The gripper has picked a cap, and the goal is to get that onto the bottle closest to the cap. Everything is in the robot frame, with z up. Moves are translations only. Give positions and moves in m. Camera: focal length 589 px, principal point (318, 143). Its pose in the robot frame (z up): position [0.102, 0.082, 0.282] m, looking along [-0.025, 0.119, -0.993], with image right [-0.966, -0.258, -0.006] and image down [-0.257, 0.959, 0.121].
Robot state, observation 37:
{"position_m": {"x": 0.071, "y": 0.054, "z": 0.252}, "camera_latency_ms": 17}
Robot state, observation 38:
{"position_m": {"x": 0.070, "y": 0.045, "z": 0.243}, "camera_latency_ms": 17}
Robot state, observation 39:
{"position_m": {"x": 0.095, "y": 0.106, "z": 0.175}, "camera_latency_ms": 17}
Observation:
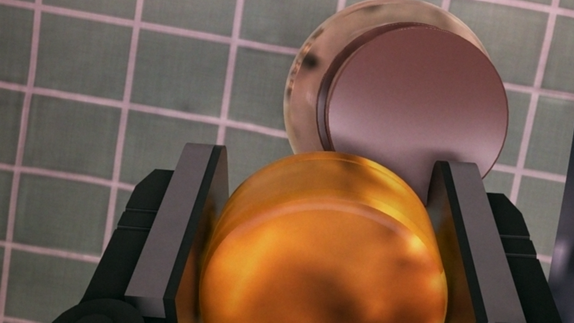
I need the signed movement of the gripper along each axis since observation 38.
{"x": 0.025, "y": 0.061, "z": -0.068}

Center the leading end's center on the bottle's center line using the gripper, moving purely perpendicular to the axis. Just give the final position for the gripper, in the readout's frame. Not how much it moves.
{"x": 0.084, "y": 0.079, "z": 0.175}

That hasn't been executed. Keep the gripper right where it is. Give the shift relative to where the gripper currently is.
{"x": 0.000, "y": 0.000, "z": 0.000}
